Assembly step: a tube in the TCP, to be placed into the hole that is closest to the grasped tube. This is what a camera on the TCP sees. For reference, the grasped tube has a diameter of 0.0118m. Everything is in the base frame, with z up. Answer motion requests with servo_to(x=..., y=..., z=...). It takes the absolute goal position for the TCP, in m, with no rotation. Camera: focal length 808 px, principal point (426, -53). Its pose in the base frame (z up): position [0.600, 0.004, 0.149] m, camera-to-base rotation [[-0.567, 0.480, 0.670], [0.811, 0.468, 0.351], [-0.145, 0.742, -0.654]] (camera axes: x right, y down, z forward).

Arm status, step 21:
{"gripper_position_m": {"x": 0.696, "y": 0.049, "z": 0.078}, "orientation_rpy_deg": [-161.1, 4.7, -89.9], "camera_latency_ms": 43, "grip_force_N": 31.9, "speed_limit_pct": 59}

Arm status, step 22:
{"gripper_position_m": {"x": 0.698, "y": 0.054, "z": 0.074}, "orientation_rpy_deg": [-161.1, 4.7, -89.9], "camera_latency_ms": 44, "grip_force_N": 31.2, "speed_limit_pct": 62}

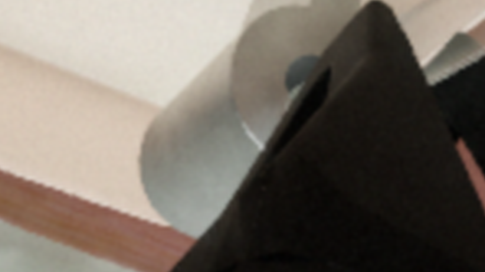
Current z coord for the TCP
0.074
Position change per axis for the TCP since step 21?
{"x": 0.002, "y": 0.005, "z": -0.004}
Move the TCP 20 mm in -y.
servo_to(x=0.698, y=0.034, z=0.074)
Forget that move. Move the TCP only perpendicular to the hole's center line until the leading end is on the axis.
servo_to(x=0.698, y=0.056, z=0.063)
